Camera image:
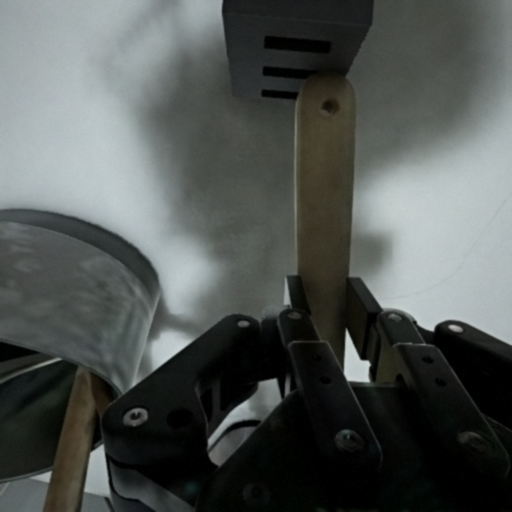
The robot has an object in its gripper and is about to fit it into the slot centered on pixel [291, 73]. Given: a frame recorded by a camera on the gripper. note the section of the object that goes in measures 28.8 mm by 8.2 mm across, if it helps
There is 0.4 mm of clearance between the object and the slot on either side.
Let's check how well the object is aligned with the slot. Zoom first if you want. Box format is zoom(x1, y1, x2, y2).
zoom(210, 40, 430, 260)
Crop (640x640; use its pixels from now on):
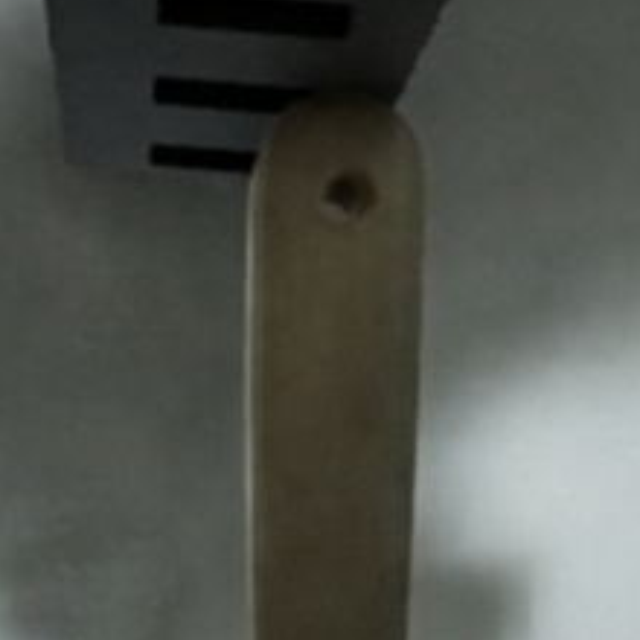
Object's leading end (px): [337, 102]
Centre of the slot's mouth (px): [237, 97]
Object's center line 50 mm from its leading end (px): [332, 392]
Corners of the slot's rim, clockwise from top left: [152, 75], [327, 90], [317, 117], [151, 104]
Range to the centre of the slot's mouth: 20.0 cm
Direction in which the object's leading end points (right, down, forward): [0.03, -1.00, 0.05]
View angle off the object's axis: 60.1°
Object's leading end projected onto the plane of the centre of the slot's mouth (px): [338, 96]
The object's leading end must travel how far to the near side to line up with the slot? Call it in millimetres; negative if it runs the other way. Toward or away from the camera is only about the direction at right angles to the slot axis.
-1.0
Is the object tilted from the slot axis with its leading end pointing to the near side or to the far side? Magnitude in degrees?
Far side, 1.7°
